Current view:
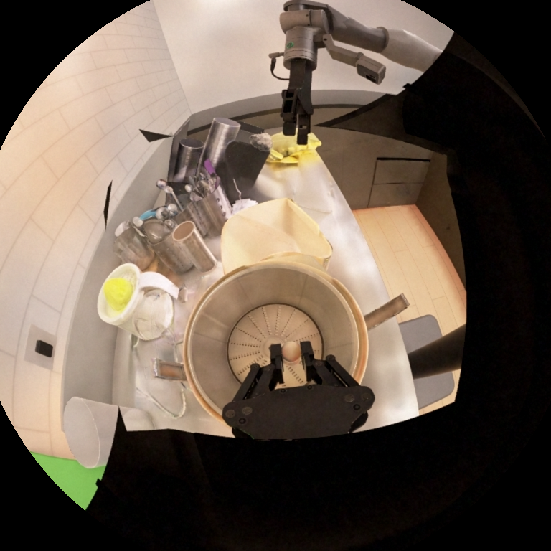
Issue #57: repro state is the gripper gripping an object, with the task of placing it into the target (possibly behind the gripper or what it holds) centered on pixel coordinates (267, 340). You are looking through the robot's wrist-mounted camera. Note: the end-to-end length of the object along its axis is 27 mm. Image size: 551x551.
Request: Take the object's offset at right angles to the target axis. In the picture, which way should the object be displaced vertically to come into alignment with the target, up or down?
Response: Up

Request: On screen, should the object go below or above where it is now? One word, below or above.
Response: above

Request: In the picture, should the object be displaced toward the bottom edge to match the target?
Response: No

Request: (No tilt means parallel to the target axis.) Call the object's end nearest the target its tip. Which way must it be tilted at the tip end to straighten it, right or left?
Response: right

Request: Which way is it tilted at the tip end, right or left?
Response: left

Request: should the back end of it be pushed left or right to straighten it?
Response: left

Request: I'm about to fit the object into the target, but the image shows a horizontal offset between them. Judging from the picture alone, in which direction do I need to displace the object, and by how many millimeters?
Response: Left, 22.8 mm.
